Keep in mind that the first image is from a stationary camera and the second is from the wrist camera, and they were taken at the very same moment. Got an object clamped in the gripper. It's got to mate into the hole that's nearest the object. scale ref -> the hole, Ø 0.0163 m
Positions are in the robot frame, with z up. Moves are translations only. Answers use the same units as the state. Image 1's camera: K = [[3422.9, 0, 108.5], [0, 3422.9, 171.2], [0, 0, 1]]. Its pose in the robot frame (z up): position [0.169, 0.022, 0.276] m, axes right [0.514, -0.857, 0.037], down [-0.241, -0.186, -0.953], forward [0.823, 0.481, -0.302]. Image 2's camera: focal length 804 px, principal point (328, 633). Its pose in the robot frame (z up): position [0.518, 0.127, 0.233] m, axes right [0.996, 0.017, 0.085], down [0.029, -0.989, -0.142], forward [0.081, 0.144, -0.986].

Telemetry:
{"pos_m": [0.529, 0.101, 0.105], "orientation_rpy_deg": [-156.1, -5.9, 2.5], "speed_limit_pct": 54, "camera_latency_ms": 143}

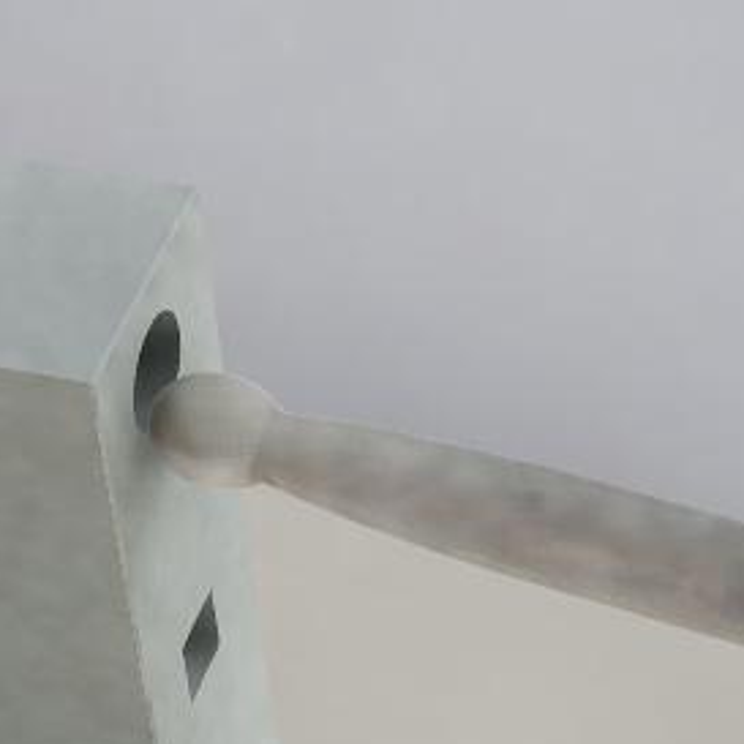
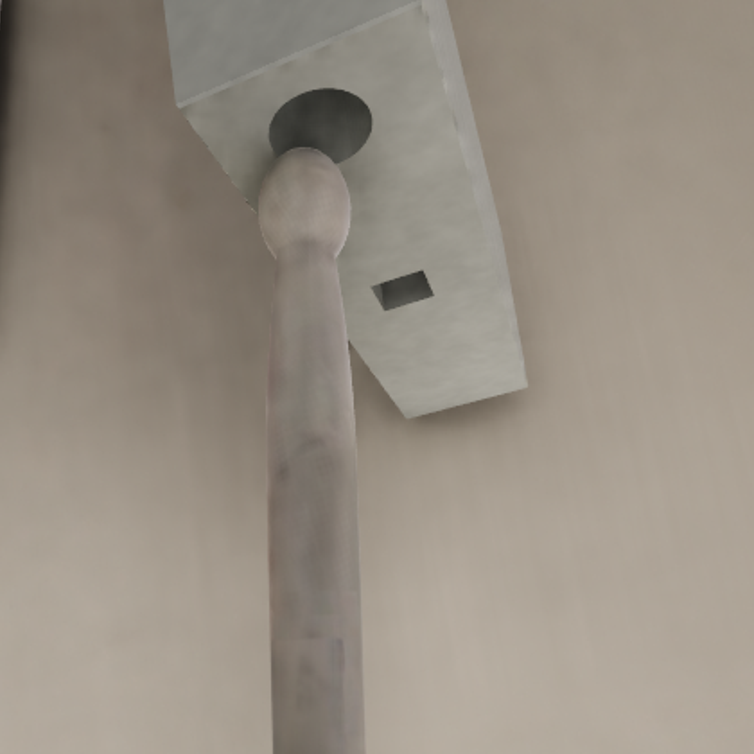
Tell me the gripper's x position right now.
0.529 m
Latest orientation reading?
[-156.1, -5.9, 2.5]
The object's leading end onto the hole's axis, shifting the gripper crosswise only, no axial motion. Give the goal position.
[0.532, 0.101, 0.109]
